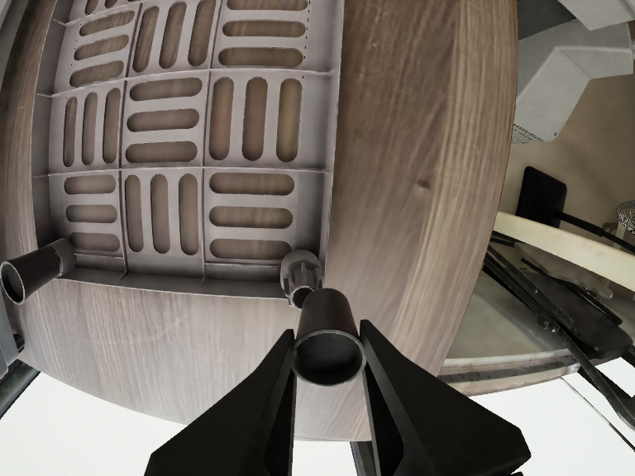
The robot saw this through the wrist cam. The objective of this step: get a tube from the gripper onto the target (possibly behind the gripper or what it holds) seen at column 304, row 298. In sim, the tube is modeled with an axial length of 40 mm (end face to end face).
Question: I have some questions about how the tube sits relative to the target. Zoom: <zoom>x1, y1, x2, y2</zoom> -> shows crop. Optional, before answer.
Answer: <zoom>280, 250, 400, 370</zoom>
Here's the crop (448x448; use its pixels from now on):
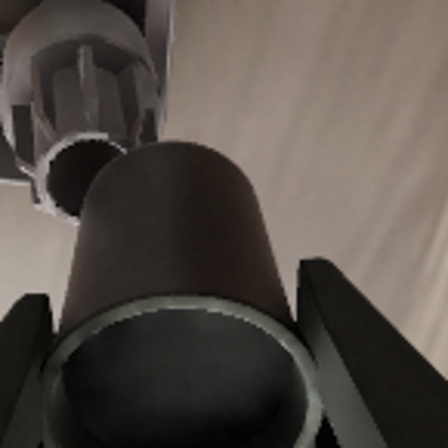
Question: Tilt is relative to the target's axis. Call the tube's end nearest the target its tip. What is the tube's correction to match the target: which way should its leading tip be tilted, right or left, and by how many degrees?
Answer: Left, 6.3 degrees
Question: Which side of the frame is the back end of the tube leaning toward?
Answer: Left
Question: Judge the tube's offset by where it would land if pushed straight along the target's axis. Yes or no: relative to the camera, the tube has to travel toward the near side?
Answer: Yes
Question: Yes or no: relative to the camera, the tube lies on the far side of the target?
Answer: Yes
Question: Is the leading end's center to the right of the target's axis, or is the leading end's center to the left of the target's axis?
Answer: Right
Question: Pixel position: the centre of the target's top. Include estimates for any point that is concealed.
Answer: (89, 179)
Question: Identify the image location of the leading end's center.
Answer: (170, 215)
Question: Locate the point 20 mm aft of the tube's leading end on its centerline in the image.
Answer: (174, 301)
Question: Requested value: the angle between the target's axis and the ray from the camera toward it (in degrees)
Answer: 27.2
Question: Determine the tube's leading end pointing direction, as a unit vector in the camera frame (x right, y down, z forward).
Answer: [0.00, -0.26, 0.97]
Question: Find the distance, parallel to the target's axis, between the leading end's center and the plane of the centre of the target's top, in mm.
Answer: 3.9 mm
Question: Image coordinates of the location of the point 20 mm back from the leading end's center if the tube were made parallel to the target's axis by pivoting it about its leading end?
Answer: (194, 300)
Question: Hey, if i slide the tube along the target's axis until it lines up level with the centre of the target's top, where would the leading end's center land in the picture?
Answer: (166, 201)
